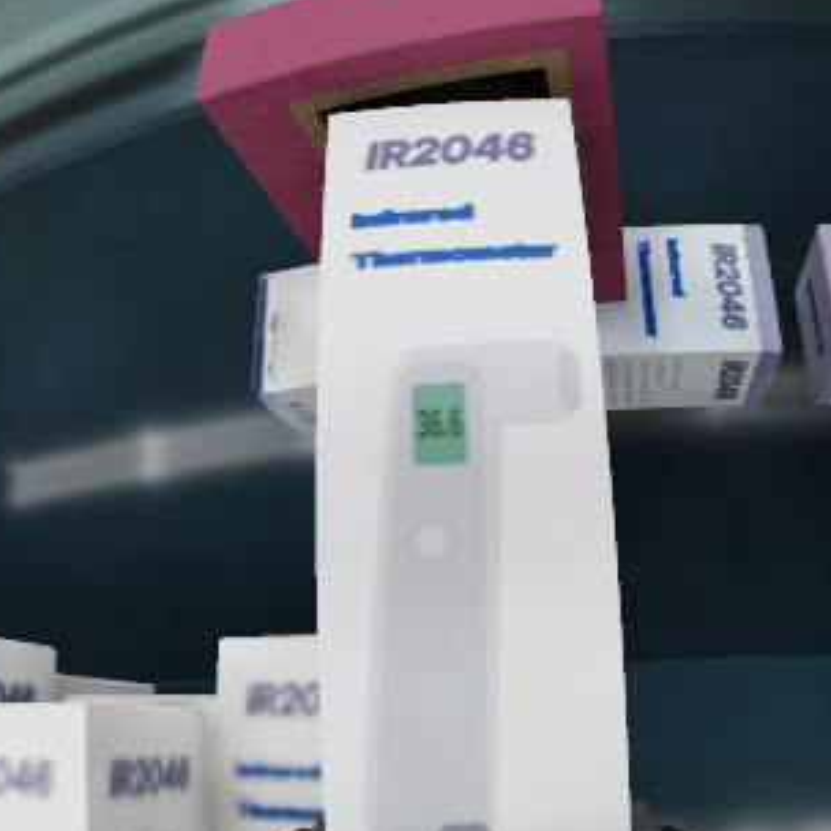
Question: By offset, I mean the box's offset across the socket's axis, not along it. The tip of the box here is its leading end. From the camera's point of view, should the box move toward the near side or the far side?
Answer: Toward the far side.
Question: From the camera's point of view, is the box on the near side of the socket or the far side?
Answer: The near side.
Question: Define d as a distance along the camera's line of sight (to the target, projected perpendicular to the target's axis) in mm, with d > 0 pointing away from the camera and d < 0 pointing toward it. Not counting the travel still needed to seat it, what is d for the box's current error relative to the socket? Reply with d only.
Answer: -1.9
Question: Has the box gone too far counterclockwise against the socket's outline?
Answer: No
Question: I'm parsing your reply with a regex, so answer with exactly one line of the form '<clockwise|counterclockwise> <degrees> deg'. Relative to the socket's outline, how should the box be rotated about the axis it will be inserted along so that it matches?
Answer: counterclockwise 9 deg
